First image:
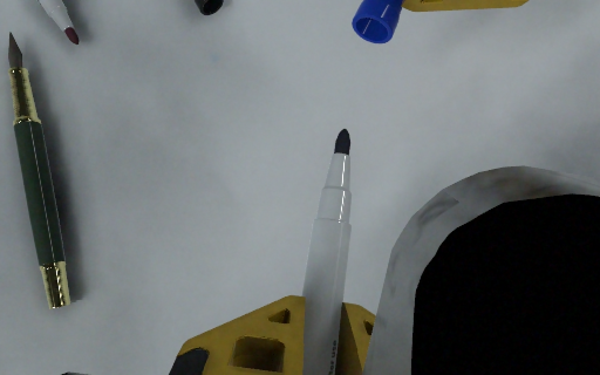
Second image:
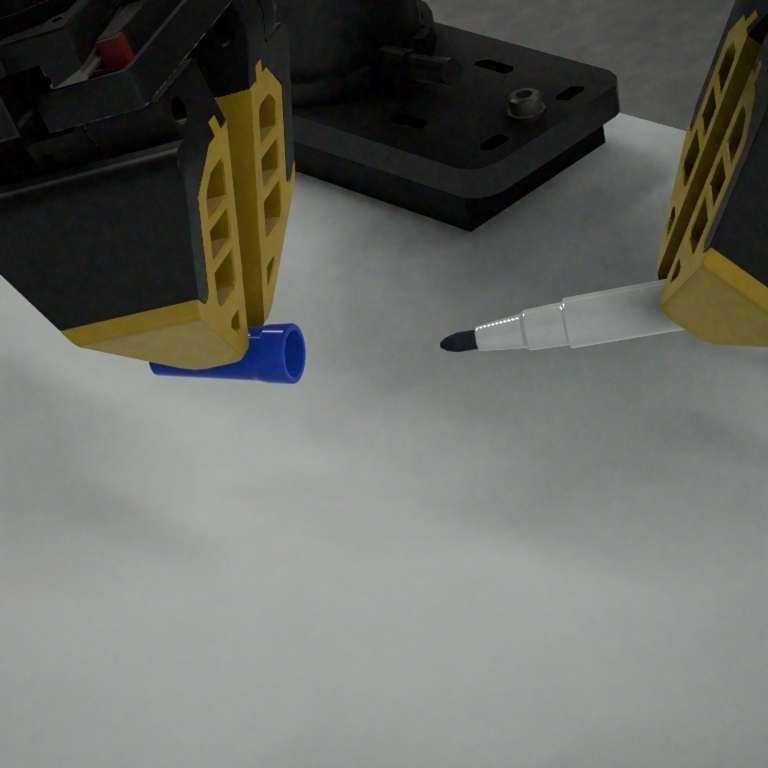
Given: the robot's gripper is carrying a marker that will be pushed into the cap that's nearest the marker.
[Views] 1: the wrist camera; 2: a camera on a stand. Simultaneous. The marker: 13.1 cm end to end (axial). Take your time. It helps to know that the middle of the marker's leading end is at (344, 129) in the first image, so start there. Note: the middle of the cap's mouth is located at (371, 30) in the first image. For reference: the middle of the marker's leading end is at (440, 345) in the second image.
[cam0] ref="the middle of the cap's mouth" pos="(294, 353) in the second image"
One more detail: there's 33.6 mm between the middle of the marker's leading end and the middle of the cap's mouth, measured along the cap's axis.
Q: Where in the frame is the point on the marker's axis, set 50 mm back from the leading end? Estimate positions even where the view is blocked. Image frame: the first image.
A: (322, 295)
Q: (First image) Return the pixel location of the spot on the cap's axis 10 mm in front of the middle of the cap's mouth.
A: (359, 56)
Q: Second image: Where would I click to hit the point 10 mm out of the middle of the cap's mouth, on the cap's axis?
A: (334, 353)
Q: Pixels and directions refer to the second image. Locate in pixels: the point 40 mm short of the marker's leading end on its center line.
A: (615, 314)
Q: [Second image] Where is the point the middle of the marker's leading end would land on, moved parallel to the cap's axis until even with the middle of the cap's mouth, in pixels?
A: (303, 346)
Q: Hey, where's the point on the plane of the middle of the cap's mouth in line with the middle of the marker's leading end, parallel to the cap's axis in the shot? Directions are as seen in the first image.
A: (385, 38)
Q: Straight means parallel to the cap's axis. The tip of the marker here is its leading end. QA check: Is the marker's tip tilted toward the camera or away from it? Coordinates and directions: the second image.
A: The tip is tilted 12° toward the camera.
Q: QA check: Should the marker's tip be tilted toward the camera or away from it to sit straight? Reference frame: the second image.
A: The tip should be tilted 12° away from the camera.
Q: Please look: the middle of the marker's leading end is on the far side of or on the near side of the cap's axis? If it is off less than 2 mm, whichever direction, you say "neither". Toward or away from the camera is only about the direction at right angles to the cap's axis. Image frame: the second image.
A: far side
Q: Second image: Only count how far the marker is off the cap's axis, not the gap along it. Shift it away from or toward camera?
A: Toward
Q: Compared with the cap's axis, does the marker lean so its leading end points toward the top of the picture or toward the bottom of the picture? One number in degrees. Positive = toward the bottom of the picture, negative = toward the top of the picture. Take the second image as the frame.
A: 9
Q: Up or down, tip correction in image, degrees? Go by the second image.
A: Up 9°
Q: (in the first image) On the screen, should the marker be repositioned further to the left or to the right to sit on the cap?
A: It should be repositioned further to the left.
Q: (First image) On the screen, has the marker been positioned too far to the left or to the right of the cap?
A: It has been positioned too far to the right.
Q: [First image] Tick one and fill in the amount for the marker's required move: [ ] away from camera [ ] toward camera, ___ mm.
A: Toward camera, 1 mm
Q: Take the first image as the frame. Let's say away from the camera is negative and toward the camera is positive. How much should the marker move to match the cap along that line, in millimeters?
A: +1 mm
